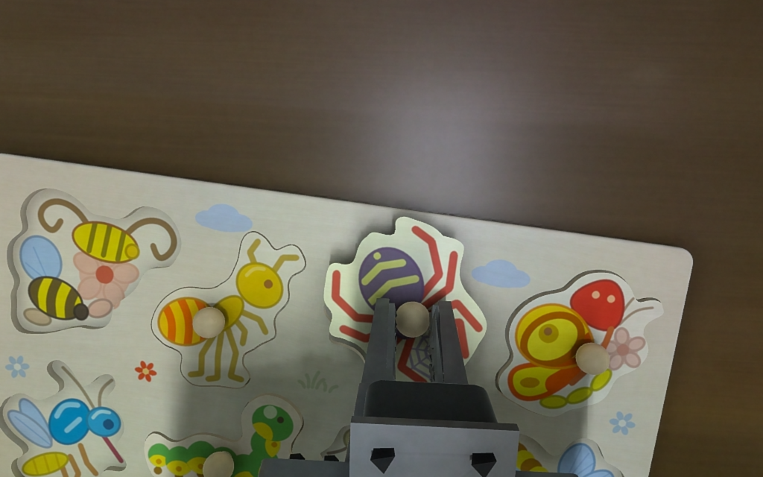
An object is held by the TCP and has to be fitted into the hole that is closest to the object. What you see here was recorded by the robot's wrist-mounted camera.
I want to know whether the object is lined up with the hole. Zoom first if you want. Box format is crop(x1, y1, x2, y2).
crop(270, 120, 580, 430)
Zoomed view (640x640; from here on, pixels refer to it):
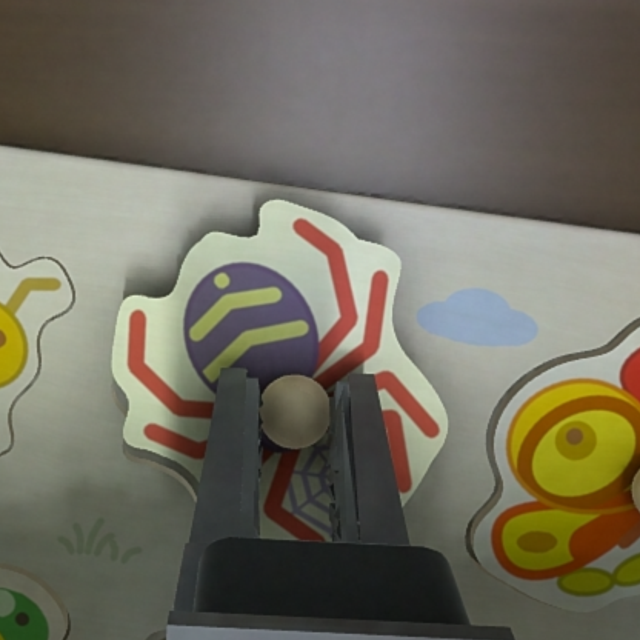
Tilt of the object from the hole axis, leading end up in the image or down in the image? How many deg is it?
down, 7 deg
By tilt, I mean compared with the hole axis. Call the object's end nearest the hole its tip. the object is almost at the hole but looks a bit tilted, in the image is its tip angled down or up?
its tip is angled down.
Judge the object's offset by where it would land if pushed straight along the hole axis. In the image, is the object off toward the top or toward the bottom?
Top
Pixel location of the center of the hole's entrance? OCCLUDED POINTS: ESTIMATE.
(266, 407)
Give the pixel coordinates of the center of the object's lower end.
(283, 381)
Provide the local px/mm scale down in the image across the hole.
4.8
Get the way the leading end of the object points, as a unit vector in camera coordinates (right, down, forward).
[0.01, 0.01, 1.00]
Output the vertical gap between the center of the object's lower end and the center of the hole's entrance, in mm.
19.9 mm
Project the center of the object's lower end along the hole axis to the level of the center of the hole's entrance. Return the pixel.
(282, 356)
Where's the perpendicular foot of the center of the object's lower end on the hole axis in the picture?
(266, 436)
